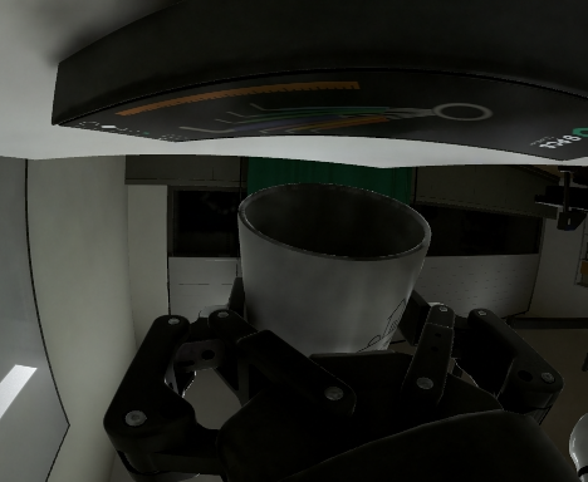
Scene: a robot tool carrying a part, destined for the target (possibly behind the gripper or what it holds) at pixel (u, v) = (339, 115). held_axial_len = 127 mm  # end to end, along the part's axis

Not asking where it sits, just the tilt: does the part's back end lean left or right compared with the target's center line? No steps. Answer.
Left
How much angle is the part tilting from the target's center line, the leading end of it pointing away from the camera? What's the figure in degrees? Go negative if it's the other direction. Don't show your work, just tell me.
-17
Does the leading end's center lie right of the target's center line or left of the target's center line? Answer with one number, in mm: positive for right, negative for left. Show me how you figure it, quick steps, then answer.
Leading end at (336, 209), target at (339, 115)
Gap along the axis ≈ 37.9 mm
Pushed straight on, it lands at (340, 123)
Its miss has a component of 1.1 px right
Scale that way ≈ 2.43 px/mm
Offset = 1.1 / 2.43 = 0.5 mm
Answer: 0.5
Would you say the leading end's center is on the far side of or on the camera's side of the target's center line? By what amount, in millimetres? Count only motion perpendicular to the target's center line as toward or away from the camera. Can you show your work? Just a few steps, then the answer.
Leading end at (336, 209), target at (339, 115)
Gap along the axis ≈ 37.9 mm
Pushed straight on, it lands at (340, 123)
Its miss has a component of 8.2 px away from the camera
Scale that way ≈ 0.55 px/mm
Offset = 8.2 / 0.55 = 14.9 mm
Answer: Far side, 14.9 mm
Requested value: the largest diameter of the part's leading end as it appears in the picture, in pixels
195 px
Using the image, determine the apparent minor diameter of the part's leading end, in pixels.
73 px
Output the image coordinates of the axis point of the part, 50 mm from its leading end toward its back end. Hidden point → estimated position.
(323, 301)
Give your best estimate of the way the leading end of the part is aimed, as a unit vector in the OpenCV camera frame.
[0.02, -0.89, -0.46]
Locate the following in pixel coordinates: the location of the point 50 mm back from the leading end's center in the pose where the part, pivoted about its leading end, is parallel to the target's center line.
(326, 317)
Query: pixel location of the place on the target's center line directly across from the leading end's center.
(335, 212)
